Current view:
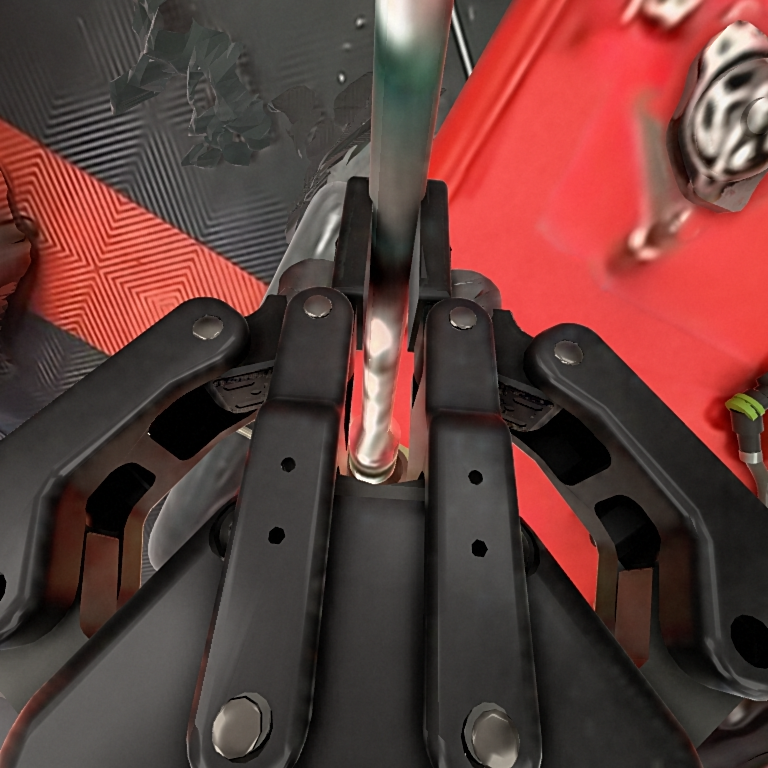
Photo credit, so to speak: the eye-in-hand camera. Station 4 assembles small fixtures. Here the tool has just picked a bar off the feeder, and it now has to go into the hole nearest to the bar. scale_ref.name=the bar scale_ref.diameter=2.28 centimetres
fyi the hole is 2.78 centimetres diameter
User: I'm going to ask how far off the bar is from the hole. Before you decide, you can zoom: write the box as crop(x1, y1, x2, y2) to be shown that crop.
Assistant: crop(290, 340, 490, 540)
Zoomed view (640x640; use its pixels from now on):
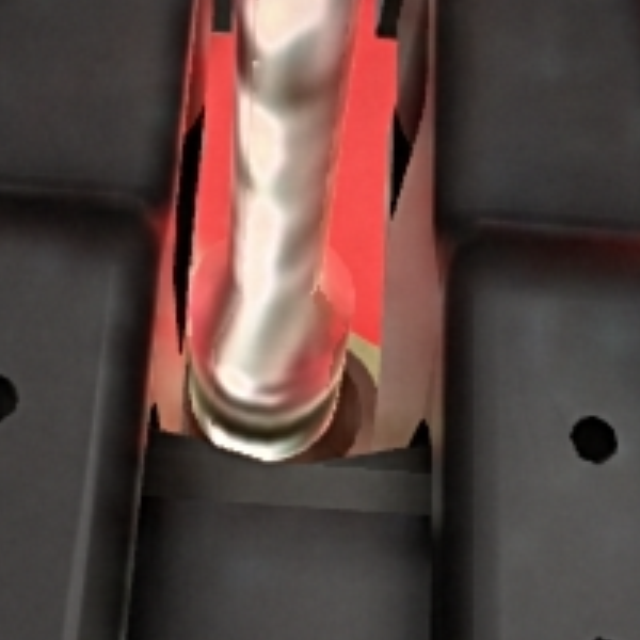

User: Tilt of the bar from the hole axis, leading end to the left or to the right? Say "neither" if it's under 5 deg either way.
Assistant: neither

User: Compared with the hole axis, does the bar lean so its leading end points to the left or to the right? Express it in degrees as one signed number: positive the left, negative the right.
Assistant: 4

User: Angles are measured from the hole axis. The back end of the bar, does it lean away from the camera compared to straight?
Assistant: No

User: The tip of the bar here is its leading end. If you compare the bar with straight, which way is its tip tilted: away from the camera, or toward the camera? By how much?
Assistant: Away from the camera, 8 degrees

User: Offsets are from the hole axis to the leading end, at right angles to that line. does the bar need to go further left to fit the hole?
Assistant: no

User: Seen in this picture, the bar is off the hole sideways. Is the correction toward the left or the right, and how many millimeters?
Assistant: Toward the right, 1.5 mm
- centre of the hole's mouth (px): (274, 410)
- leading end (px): (263, 391)
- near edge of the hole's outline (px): (277, 488)
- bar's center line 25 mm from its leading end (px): (271, 311)
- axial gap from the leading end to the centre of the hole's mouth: 4.2 mm
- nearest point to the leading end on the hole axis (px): (273, 394)
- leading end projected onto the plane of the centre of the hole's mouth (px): (264, 407)
